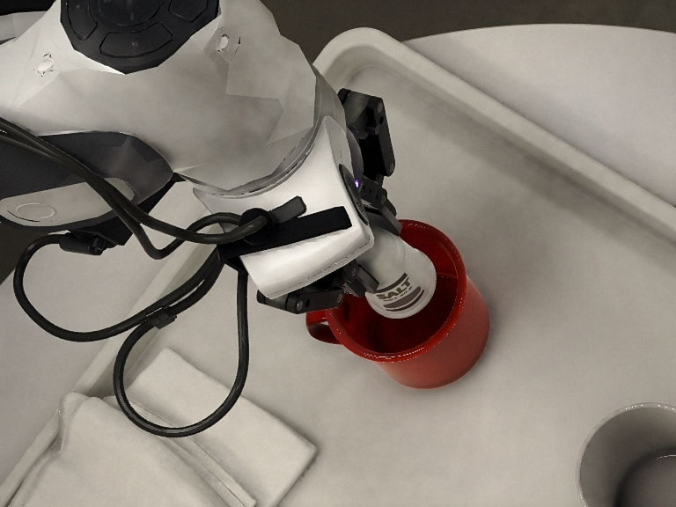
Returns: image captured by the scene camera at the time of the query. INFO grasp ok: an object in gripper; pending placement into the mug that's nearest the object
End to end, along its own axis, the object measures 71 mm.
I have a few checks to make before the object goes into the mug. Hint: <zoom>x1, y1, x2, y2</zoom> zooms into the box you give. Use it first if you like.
<zoom>270, 120, 560, 410</zoom>
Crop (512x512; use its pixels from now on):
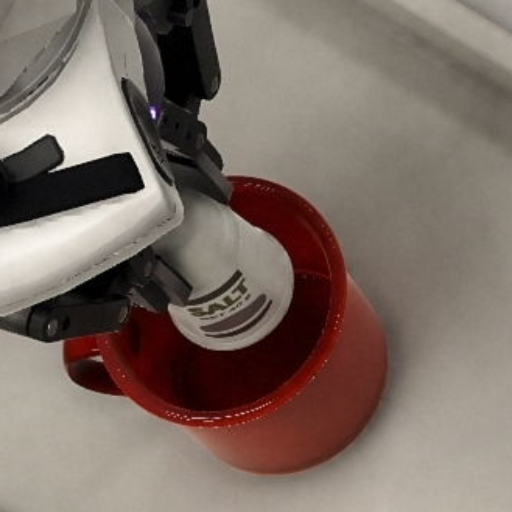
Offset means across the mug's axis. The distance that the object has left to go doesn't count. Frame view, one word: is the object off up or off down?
up
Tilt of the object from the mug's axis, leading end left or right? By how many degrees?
right, 1°
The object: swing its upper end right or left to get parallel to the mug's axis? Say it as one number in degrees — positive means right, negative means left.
1
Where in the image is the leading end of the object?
(231,288)
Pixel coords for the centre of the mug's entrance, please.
(218,297)
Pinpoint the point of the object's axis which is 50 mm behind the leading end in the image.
(184,239)
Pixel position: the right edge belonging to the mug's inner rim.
(333,283)
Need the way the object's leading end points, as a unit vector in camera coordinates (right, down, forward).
[0.34, 0.34, 0.88]
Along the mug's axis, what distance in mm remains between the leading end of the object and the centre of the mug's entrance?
2.4 mm
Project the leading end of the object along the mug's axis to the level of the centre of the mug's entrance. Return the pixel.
(233,290)
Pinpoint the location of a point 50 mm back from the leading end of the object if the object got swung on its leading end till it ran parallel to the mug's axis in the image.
(185,238)
